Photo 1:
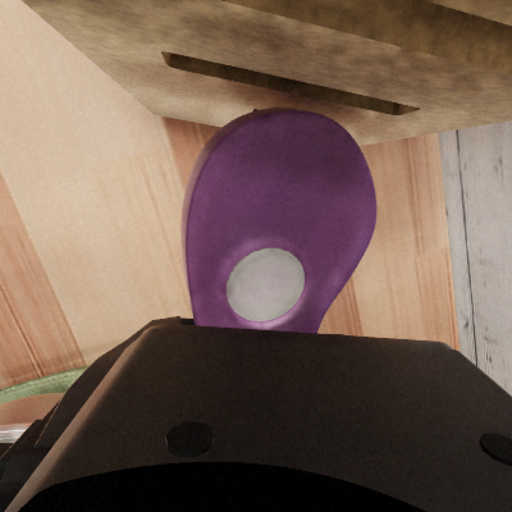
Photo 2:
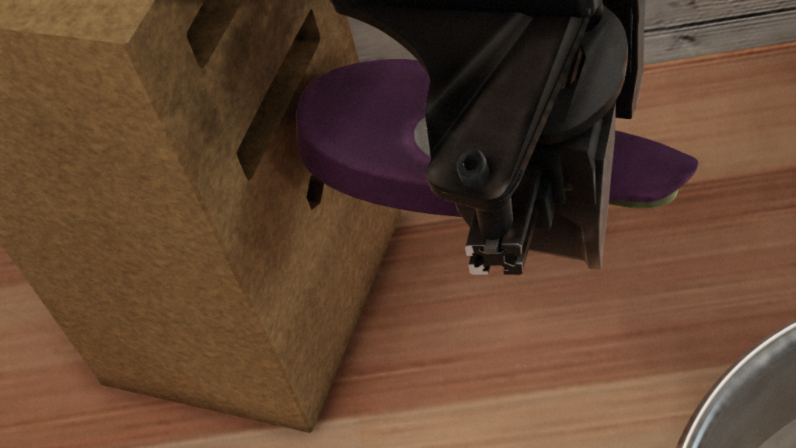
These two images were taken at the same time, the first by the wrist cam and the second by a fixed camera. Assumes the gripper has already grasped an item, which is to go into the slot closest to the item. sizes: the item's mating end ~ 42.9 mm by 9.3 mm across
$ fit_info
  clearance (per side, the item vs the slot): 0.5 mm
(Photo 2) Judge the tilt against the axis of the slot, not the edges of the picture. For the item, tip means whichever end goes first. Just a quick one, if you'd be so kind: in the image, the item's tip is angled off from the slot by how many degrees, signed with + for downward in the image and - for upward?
-3°

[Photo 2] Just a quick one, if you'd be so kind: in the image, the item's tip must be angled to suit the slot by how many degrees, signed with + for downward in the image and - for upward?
+3°

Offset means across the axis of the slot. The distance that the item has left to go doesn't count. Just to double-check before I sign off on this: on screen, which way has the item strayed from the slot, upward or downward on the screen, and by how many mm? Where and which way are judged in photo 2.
Downward, 3 mm

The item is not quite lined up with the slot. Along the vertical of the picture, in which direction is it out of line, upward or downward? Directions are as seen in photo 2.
Downward

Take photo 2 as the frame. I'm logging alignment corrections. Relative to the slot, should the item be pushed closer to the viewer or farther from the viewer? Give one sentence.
It should be pushed closer to the viewer.

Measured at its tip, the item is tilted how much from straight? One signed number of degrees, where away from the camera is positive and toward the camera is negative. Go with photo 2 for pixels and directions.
-11°

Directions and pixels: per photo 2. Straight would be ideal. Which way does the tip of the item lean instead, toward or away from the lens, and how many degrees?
Toward the lens, 11°

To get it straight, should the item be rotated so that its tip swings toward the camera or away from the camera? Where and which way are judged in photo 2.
Away from the camera
